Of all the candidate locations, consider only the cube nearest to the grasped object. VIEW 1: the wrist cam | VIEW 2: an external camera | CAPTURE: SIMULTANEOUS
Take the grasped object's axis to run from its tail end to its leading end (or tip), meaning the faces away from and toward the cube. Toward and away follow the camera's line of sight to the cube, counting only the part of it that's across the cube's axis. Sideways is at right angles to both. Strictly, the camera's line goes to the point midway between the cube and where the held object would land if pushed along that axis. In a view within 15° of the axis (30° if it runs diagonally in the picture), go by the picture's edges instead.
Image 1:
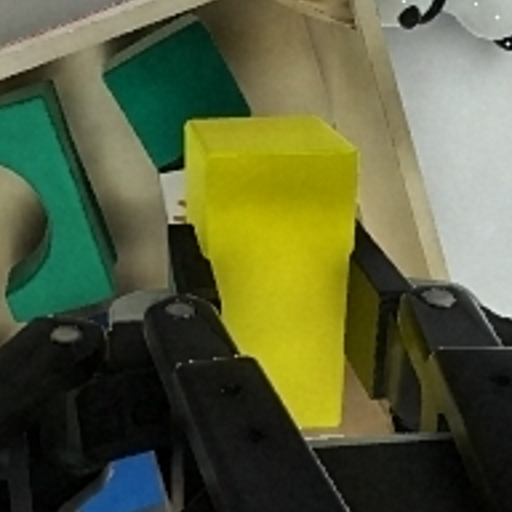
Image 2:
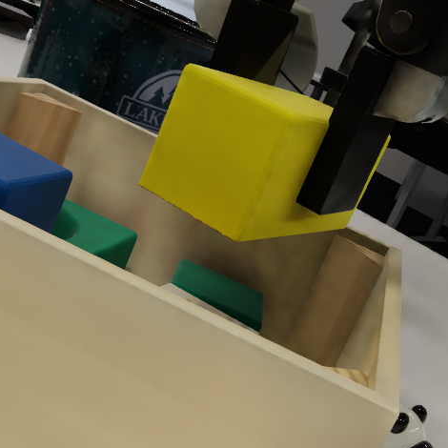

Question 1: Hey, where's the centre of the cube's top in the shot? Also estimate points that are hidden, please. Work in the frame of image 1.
x=224, y=216
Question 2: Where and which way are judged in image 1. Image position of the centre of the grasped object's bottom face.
x=249, y=245
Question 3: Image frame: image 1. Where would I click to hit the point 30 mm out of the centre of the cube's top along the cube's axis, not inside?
x=241, y=256
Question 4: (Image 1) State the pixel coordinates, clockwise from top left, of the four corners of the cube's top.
x=157, y=172, x=273, y=150, x=288, y=258, x=177, y=279
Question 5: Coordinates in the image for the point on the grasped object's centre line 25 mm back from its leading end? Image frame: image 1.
x=269, y=292
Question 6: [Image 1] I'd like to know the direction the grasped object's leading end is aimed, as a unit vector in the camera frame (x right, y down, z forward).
[-0.03, -0.33, 0.94]
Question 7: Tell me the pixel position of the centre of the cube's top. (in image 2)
x=193, y=318
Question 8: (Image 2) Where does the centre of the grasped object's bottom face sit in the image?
x=252, y=209
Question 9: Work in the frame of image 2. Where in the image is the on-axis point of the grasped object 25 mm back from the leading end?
x=291, y=114
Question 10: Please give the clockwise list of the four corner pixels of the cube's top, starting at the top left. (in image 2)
x=113, y=301, x=169, y=281, x=264, y=333, x=221, y=363
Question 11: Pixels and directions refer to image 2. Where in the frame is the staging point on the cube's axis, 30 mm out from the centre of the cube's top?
x=238, y=213
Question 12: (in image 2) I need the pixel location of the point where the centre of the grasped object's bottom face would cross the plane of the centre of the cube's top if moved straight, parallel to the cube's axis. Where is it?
x=204, y=319
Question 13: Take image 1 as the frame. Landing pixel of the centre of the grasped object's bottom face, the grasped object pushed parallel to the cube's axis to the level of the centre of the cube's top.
x=229, y=203
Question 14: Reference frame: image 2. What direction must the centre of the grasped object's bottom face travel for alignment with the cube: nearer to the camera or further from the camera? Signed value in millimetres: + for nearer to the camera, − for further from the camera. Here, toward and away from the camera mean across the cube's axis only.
2.5
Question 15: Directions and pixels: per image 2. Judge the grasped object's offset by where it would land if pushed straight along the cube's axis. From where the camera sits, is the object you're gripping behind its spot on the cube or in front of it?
Behind
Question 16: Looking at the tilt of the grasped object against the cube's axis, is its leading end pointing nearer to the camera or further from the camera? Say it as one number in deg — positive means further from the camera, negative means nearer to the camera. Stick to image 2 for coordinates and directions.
2
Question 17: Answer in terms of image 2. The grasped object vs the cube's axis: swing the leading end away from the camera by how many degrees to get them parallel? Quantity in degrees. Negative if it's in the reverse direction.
-2
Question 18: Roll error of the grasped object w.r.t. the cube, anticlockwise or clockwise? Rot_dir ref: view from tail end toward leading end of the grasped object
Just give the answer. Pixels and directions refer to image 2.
Clockwise
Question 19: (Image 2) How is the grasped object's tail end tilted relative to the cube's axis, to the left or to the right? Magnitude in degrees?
Left, 1 degree
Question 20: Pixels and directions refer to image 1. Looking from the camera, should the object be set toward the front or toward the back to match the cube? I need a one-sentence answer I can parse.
It should be set toward the back.
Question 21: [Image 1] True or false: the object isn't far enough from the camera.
True
